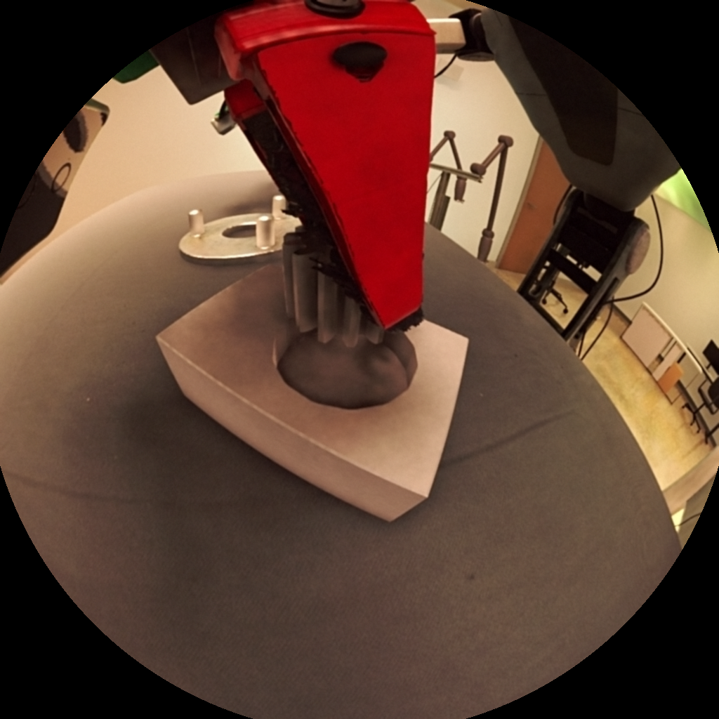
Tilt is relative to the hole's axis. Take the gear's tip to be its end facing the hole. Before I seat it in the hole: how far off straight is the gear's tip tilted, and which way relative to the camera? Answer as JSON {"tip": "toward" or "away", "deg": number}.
{"tip": "away", "deg": 2}
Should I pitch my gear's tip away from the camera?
No.
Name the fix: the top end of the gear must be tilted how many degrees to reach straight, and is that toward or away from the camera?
2 degrees away from the camera
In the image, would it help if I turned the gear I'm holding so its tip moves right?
No
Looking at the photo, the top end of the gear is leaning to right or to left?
left
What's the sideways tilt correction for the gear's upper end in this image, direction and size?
Right, 3°
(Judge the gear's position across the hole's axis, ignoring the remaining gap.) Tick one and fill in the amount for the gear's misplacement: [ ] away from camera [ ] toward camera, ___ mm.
Away from camera, 18.8 mm
